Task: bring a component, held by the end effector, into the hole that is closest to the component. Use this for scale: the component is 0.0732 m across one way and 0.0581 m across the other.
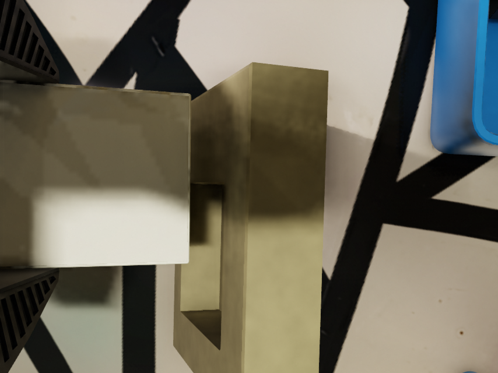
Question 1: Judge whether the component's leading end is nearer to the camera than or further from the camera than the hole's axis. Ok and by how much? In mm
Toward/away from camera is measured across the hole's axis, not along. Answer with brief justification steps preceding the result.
Leading end at (171, 178), hole at (199, 255)
Gap along the axis ≈ 13.1 mm
Pushed straight in, it lands at (204, 179)
Its miss has a component of 3.9 px nearer to the camera
Scale that way ≈ 0.55 px/mm
Offset = 3.9 / 0.55 = 7.1 mm
=> Nearer, 7.1 mm
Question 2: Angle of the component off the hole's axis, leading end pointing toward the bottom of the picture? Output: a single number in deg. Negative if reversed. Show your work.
Leading end at (171, 178)
50 mm back along its center line: (33, 175)
If it were straight, that would be at (33, 173)
The difference has a component of 2.2 px toward the bottom of the picture
At about 2.74 px/mm, that's 2.2 / 2.74 = 0.8 mm
Its back end leans asin(0.8 / 50) = 1° that way, so its leading end points toward the top of the picture
=> -1
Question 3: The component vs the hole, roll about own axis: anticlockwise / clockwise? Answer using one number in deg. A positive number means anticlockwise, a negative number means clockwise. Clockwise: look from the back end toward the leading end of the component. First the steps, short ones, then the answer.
Across its leading end, its midline runs from (170, 251) to (172, 104)
Matched to the hole, that would run from (171, 251) to (171, 104)
So it's rolled about 1° clockwise
=> -1
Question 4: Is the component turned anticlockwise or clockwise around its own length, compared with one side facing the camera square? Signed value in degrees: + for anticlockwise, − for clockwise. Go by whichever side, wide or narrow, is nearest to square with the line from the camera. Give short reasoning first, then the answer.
Across its leading end, its midline runs from (170, 251) to (172, 104)
Square to the camera, that would run from (170, 251) to (172, 104)
So it's rolled about 0°
=> 0
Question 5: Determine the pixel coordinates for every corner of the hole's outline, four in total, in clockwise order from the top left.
(183, 183), (224, 181), (220, 351), (180, 311)
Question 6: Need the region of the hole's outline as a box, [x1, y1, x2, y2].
[180, 181, 224, 351]
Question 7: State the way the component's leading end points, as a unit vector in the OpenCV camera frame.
[0.93, -0.01, 0.38]
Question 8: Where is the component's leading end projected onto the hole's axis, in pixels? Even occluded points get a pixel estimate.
(167, 256)
